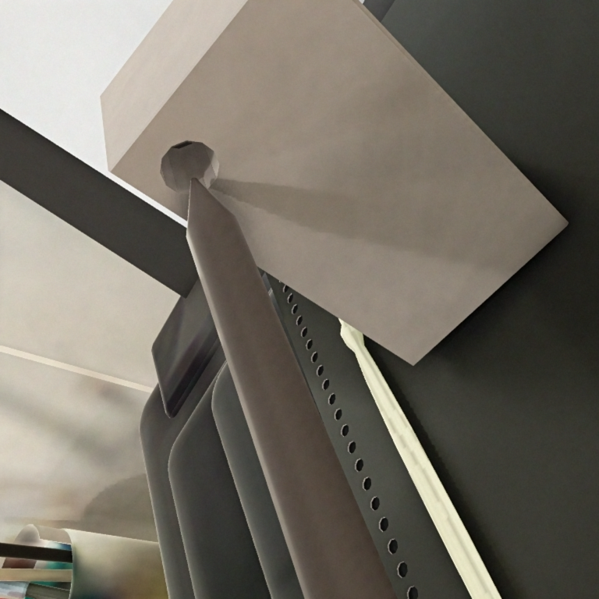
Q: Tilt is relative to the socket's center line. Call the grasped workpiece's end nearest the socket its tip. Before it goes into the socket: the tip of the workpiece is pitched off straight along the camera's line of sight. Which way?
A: Toward the lens
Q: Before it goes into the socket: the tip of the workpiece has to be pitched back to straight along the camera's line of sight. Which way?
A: Away from the lens
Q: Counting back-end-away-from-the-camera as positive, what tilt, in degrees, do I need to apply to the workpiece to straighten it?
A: -7 degrees
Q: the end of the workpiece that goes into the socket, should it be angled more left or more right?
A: right
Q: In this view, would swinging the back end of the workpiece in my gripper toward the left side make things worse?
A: No
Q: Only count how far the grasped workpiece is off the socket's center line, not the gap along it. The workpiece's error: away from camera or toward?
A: Away from the camera.
